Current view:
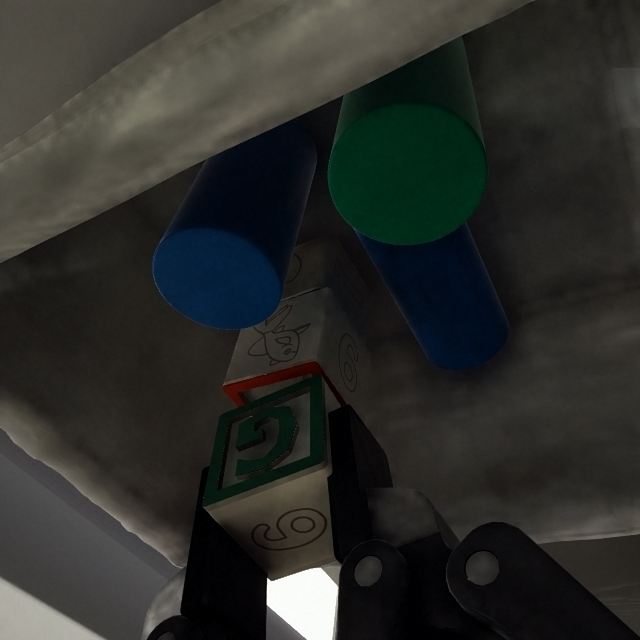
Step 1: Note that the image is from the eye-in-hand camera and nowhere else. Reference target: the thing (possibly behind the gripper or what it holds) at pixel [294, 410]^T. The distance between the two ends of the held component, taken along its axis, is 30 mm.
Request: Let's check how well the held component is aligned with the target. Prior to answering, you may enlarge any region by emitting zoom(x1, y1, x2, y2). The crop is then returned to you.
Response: zoom(160, 310, 490, 640)
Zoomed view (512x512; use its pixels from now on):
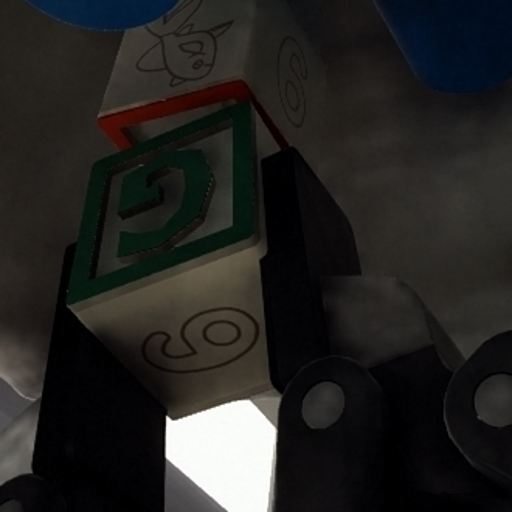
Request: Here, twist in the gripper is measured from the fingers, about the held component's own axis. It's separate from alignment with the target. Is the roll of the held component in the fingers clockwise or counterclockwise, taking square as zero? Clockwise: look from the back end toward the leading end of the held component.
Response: Clockwise
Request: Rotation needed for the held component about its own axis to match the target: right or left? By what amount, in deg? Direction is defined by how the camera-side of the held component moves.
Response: 0°
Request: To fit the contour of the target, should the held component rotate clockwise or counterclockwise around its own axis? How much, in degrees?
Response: 0°
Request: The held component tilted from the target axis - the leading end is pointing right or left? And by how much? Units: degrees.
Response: 6° left
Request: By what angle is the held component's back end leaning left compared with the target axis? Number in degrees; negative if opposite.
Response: -6
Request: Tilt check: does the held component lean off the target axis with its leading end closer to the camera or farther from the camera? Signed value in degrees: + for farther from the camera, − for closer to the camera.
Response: 12
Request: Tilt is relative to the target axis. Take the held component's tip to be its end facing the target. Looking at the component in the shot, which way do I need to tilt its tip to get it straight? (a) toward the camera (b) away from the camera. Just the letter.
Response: a
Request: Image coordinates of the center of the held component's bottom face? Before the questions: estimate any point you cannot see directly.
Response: (212, 190)
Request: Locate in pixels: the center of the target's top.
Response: (208, 155)
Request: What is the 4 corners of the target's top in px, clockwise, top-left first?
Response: (92, 120), (242, 80), (319, 189), (179, 218)
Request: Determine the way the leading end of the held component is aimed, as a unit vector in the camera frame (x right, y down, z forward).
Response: [-0.02, -0.52, 0.85]
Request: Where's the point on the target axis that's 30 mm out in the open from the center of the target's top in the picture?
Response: (177, 313)
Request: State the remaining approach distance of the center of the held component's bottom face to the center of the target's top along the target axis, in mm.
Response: 7 mm
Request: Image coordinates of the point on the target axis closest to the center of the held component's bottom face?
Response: (202, 186)
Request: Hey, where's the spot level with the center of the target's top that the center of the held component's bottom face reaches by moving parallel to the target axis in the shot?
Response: (217, 160)
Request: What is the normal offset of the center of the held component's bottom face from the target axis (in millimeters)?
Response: 2
